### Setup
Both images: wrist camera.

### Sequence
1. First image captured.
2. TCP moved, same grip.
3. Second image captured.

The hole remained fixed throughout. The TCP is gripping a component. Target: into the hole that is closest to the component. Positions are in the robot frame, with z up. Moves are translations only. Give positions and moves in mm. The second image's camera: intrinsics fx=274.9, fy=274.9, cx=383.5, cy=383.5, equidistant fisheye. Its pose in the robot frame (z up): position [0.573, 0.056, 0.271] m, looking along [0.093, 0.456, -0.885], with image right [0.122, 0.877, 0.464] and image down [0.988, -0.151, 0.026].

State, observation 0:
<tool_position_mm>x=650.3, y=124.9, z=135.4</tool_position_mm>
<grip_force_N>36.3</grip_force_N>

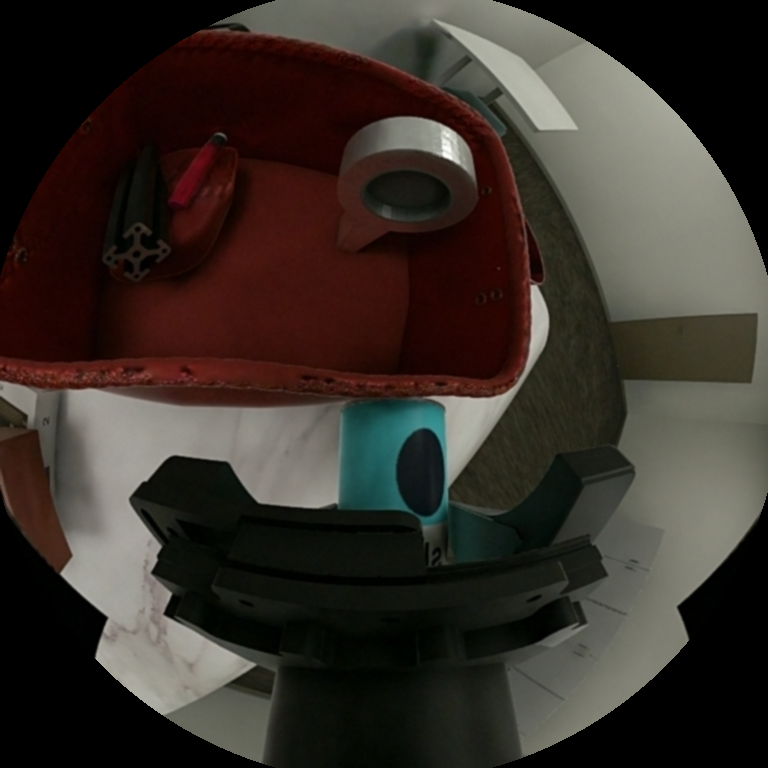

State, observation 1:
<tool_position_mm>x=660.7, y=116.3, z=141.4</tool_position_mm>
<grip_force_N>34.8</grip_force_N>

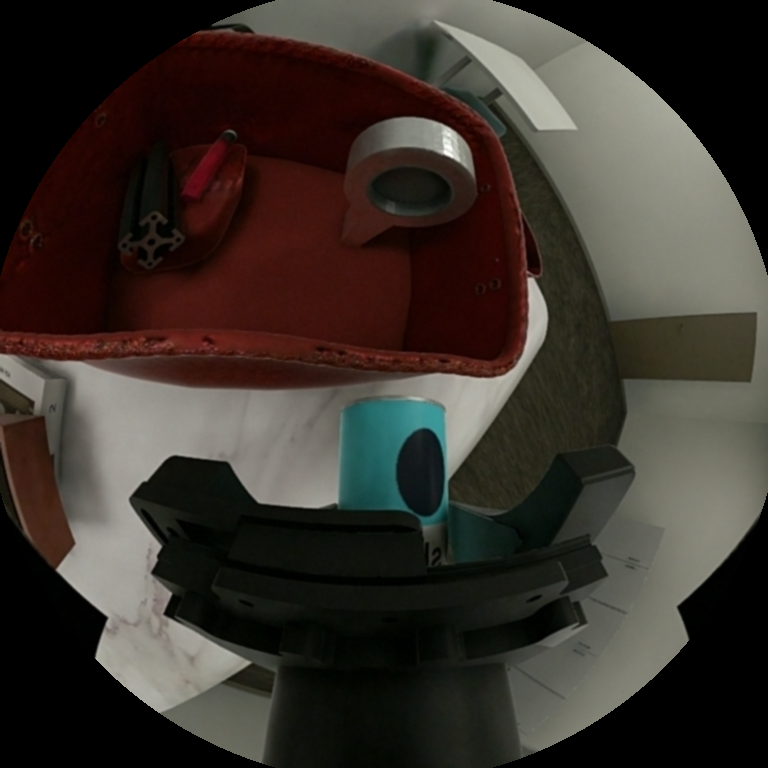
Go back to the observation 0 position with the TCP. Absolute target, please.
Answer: x=650.3, y=124.9, z=135.4
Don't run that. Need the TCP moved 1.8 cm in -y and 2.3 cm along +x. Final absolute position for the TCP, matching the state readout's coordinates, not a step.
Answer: x=683.7, y=98.3, z=141.4
